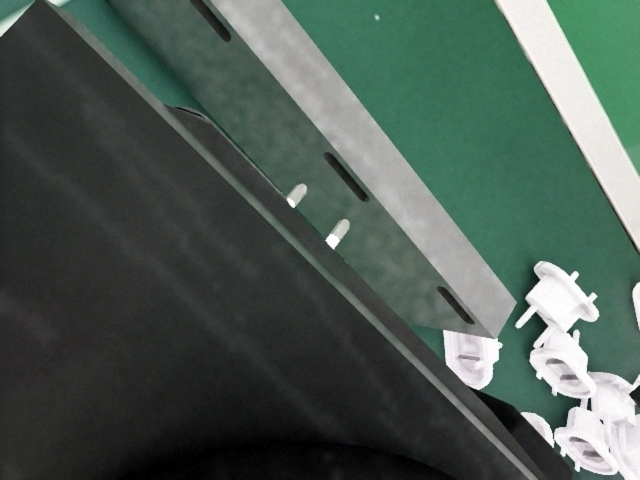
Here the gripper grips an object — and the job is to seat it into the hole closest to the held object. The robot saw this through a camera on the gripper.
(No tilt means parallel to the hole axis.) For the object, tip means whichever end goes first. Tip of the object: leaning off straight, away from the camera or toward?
Away
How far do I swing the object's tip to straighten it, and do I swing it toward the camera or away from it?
3°, toward the camera
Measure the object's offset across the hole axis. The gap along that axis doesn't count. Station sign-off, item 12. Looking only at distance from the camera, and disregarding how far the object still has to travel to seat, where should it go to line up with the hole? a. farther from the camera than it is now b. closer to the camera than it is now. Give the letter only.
a
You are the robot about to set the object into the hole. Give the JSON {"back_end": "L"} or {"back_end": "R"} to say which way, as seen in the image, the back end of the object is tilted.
{"back_end": "R"}
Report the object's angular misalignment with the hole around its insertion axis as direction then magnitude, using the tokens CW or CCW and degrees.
CCW 16
